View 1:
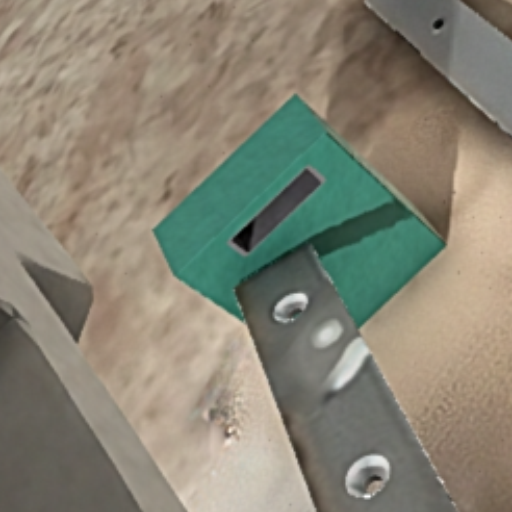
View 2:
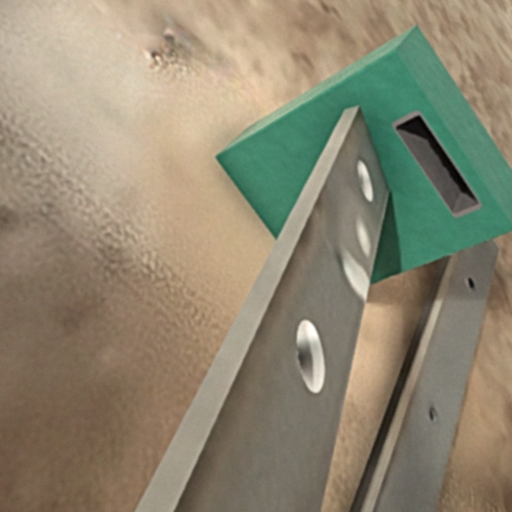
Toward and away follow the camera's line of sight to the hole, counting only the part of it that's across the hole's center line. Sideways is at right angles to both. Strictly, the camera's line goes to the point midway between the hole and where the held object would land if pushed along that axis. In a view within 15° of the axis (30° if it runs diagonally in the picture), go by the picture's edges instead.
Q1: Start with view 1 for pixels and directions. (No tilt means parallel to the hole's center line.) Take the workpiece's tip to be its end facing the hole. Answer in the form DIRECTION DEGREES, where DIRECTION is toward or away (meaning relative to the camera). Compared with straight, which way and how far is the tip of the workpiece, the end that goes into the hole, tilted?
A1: away 13.4
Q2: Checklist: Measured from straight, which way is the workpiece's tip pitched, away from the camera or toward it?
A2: The tip is pitched 13.4° away from the camera.
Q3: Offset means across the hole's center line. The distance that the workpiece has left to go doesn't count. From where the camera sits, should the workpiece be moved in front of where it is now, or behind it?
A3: in front
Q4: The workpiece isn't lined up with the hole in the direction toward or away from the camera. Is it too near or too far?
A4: Too far
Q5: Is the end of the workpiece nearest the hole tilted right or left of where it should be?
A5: right
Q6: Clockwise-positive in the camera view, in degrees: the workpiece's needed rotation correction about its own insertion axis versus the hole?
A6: -15.5°
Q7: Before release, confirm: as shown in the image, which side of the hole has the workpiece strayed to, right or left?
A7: Left
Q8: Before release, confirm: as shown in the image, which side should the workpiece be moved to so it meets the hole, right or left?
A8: Right
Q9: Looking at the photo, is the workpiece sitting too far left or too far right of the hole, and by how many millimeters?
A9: Too far left, 8.7 mm
